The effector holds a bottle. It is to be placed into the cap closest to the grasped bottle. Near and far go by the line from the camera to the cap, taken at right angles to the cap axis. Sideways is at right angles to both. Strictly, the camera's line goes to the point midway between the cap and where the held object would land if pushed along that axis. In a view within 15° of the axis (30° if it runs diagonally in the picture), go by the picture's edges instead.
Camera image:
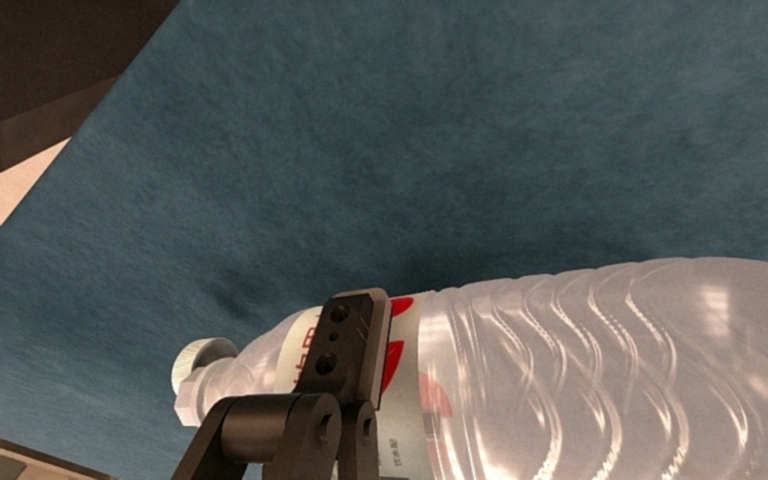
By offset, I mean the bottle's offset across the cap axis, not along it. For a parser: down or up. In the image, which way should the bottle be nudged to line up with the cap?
up
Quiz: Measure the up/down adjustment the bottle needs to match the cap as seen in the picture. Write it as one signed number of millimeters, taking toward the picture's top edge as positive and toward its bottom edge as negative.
+12.0 mm
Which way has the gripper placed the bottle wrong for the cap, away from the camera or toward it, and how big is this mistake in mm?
Toward the camera, 10.2 mm.
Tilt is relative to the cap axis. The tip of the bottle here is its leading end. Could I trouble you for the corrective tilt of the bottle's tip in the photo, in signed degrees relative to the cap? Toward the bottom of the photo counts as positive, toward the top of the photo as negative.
-1.7°
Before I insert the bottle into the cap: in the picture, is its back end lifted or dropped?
Lifted
